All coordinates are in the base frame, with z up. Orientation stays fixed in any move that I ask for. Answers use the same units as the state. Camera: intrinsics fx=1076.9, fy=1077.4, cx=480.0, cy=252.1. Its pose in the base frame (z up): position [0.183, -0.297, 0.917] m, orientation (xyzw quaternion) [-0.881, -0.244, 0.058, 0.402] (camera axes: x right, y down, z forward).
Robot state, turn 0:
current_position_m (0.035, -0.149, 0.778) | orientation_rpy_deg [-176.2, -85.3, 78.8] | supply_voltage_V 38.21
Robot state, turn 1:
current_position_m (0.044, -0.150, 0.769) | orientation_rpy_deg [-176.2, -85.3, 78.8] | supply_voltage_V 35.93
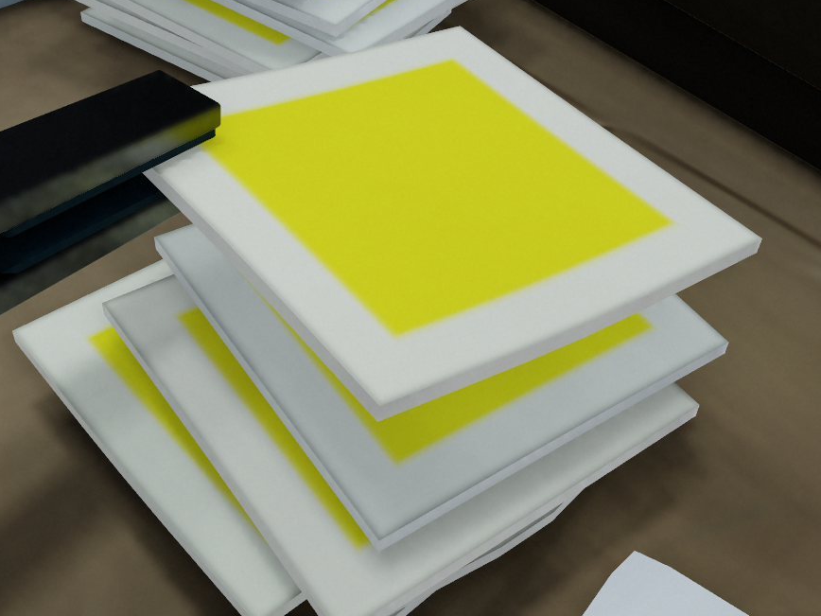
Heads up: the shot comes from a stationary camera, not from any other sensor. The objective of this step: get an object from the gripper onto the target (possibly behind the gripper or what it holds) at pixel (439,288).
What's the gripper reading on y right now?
-0.150
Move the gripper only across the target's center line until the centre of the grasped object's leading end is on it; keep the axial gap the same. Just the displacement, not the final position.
(0.004, 0.004, 0.000)
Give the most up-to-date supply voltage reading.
35.93 V
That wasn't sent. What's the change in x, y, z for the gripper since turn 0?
(0.009, -0.001, -0.009)
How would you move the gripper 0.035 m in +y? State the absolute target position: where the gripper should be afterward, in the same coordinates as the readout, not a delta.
(0.044, -0.115, 0.769)
